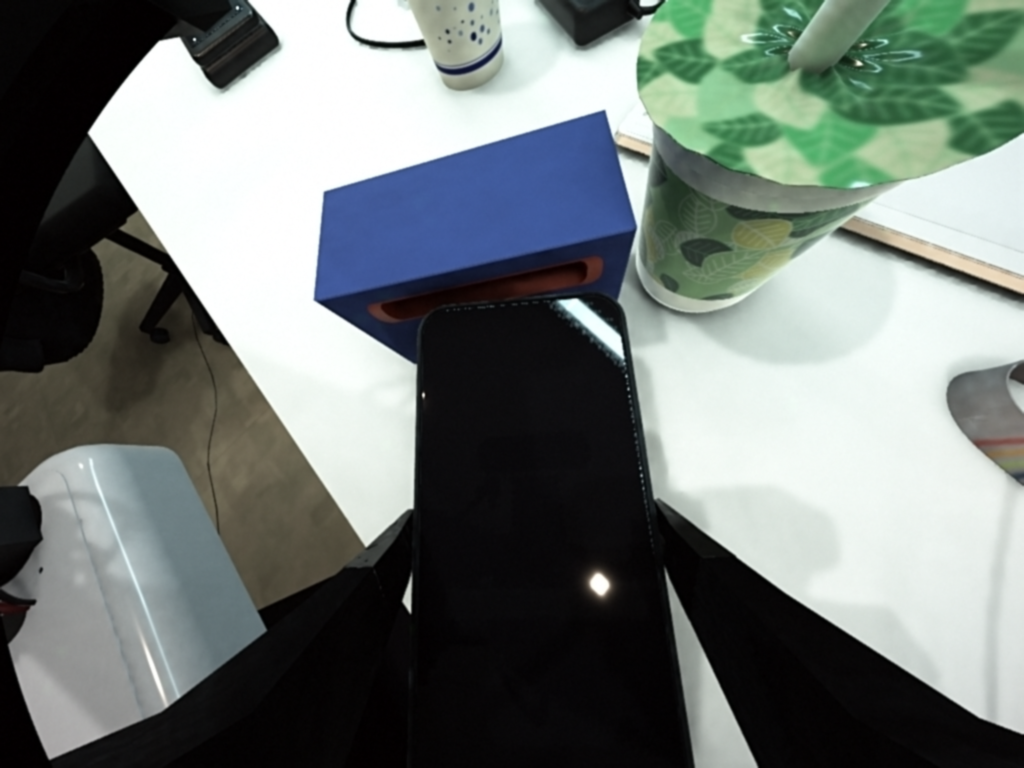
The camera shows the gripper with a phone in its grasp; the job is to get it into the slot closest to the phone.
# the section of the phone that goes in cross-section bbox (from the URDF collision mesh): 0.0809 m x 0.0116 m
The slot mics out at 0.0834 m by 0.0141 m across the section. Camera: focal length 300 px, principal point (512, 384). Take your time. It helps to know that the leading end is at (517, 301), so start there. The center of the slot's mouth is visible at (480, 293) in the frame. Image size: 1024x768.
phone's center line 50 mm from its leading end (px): (525, 426)
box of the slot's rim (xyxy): [380, 262, 587, 319]
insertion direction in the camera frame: [-0.10, -0.95, 0.28]
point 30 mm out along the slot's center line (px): (486, 364)
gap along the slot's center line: 3.7 mm
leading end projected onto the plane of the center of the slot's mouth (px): (516, 293)

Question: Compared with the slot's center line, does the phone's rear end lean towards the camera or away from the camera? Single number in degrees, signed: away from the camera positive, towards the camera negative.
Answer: 2.6

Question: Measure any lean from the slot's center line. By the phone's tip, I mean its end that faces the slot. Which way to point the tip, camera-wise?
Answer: Away from the camera.

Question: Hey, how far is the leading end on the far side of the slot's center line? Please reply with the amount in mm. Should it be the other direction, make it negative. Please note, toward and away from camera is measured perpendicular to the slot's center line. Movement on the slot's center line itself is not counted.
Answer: 2.4

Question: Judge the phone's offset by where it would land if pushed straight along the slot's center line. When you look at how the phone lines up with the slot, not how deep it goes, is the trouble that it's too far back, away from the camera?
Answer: Yes

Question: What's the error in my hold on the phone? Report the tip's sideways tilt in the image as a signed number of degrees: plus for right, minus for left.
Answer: 2.9°

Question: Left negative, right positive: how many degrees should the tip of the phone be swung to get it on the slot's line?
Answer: -2.9°

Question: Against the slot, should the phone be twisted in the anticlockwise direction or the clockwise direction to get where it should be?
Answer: anticlockwise

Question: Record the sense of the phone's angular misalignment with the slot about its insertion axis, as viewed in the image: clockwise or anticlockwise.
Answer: clockwise
